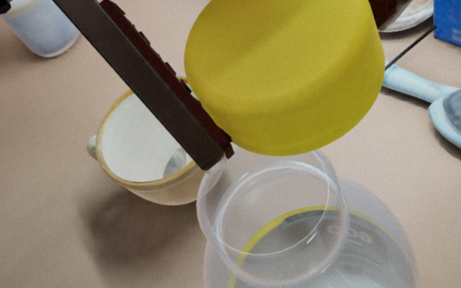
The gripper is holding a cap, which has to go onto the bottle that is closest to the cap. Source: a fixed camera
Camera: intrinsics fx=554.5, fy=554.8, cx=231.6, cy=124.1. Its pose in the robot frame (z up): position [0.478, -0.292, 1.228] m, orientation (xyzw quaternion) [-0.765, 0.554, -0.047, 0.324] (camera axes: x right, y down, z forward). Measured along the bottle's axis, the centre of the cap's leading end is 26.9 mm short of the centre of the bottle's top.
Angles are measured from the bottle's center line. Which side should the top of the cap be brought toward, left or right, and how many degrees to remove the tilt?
Right, 4.9°
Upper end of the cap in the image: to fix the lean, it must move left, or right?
right
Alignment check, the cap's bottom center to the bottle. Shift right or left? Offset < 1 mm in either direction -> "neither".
left
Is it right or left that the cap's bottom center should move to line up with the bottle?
left
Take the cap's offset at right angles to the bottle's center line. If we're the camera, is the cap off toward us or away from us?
away from us
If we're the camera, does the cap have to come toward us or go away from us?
toward us
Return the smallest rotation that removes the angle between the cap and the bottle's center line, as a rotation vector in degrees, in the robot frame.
[4, 3, 0]
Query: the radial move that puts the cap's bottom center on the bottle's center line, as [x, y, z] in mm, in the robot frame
[-17.8, 7.1, 0.0]
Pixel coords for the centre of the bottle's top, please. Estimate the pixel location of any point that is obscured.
[265, 193]
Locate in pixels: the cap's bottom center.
[293, 77]
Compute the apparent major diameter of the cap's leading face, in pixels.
183 px
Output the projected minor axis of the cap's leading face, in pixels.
139 px
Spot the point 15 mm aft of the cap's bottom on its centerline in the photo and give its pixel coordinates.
[272, 34]
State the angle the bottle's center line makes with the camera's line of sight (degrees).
30.4°
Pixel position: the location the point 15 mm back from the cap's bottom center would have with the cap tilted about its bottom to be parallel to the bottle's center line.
[278, 32]
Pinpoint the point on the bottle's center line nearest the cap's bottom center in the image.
[234, 137]
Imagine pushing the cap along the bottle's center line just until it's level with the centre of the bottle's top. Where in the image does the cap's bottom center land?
[313, 140]
